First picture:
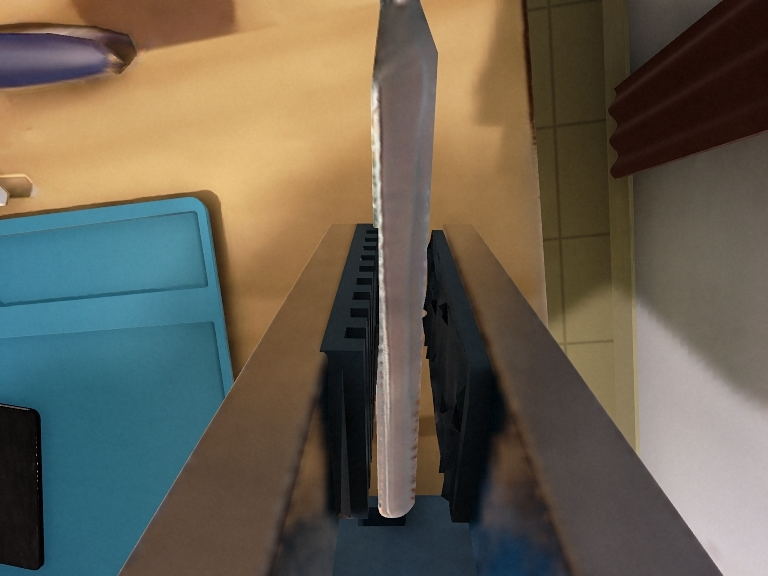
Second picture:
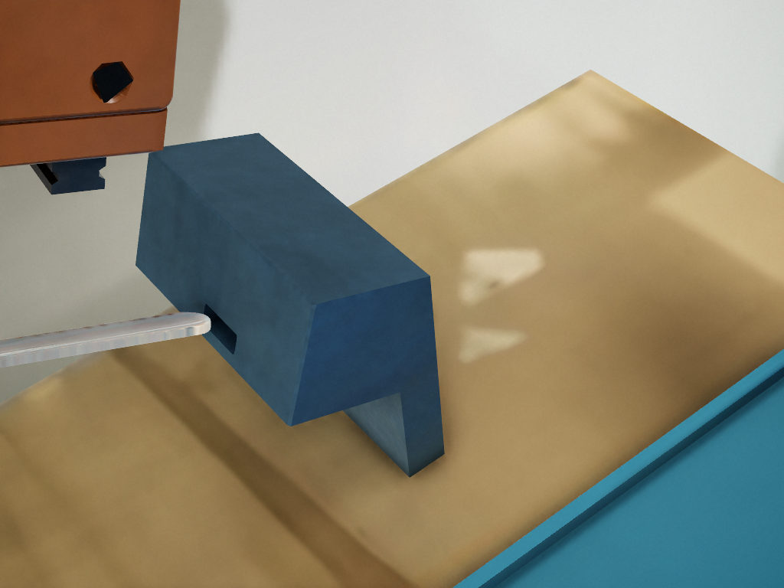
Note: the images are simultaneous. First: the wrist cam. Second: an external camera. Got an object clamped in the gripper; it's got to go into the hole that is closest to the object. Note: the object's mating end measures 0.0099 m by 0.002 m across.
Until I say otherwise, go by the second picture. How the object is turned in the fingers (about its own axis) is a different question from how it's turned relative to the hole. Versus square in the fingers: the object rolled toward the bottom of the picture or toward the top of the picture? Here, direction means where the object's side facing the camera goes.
Up

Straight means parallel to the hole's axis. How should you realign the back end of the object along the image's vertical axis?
Tilt it down

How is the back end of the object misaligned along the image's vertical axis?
Tilted up

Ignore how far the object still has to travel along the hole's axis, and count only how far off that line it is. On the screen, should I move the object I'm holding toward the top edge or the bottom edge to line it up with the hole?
bottom

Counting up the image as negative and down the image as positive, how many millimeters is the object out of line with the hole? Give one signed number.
-2.3 mm

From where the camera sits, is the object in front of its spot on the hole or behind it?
behind

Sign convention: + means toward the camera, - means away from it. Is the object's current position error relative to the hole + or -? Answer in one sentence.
The error is -.

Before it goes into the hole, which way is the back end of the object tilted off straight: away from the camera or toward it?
The back end is tilted 6° away from the camera.

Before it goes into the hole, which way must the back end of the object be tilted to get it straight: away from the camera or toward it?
The back end must be tilted 6° toward the camera.

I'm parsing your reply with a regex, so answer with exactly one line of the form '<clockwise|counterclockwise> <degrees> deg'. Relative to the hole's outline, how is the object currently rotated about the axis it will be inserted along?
counterclockwise 14 deg
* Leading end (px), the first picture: (395, 515)
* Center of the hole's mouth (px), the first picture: (381, 516)
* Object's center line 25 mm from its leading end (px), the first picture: (396, 450)
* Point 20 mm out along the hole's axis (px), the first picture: (371, 467)
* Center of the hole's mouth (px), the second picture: (219, 329)
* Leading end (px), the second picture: (209, 320)
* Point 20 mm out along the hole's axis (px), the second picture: (138, 349)
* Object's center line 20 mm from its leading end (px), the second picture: (123, 334)
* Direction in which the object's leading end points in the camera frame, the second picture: [0.84, -0.14, 0.52]
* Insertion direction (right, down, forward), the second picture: [0.77, -0.20, 0.60]
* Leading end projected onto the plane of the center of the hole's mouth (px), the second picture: (210, 320)
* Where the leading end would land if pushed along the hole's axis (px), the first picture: (395, 515)

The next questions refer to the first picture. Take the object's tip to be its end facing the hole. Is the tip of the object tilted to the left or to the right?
The tip is tilted to the left.

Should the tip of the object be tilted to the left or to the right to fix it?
The tip should be tilted to the right.
